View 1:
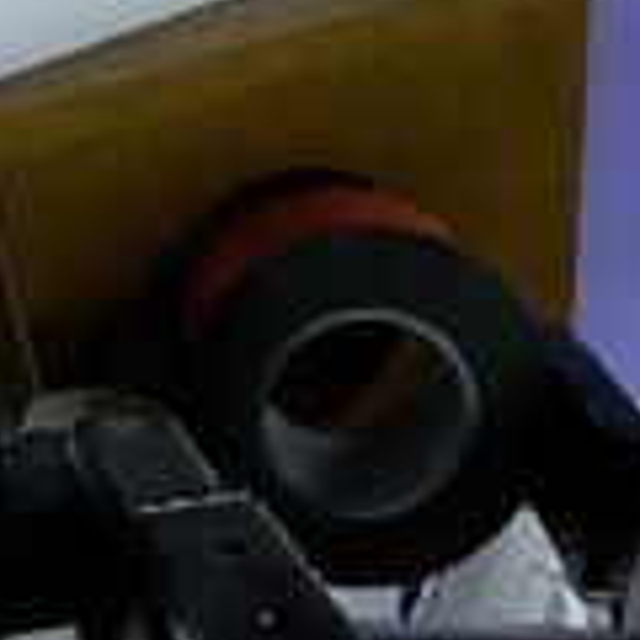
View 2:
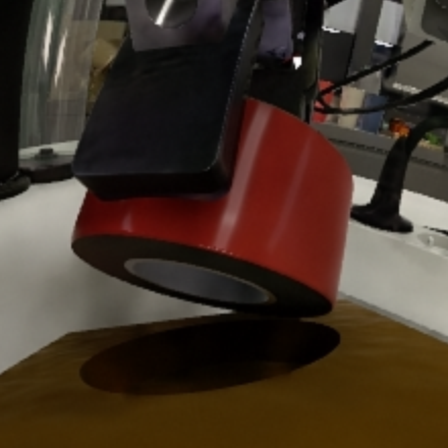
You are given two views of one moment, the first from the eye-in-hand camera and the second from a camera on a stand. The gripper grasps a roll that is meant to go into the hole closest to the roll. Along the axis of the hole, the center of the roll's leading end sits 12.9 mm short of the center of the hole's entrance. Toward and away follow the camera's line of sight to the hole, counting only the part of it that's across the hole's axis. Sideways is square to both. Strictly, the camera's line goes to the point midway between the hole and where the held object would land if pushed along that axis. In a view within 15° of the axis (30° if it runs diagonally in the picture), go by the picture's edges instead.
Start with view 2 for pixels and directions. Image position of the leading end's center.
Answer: (199, 285)
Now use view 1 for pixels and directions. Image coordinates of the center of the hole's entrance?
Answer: (280, 316)
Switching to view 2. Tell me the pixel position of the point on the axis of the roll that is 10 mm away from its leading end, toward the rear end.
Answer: (211, 236)
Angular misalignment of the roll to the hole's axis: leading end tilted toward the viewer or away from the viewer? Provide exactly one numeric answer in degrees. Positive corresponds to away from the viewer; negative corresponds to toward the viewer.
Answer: -16.0
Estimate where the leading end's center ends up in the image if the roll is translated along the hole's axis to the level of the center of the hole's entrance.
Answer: (208, 350)
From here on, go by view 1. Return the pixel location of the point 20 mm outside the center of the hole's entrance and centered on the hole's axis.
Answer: (339, 384)
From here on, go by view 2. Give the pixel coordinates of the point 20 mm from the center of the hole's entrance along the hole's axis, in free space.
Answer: (196, 248)
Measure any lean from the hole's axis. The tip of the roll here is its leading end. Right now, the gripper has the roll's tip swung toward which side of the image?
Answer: Left
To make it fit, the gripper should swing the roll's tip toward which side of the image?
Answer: Right
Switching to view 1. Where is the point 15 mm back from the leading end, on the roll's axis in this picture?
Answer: (351, 385)
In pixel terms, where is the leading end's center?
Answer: (335, 351)
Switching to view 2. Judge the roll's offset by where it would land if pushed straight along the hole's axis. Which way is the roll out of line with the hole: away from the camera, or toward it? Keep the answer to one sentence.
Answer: It is out of line toward the camera.
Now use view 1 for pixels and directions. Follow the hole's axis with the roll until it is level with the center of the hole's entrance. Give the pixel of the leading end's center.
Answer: (298, 309)
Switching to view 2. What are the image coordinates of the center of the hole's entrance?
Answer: (208, 346)
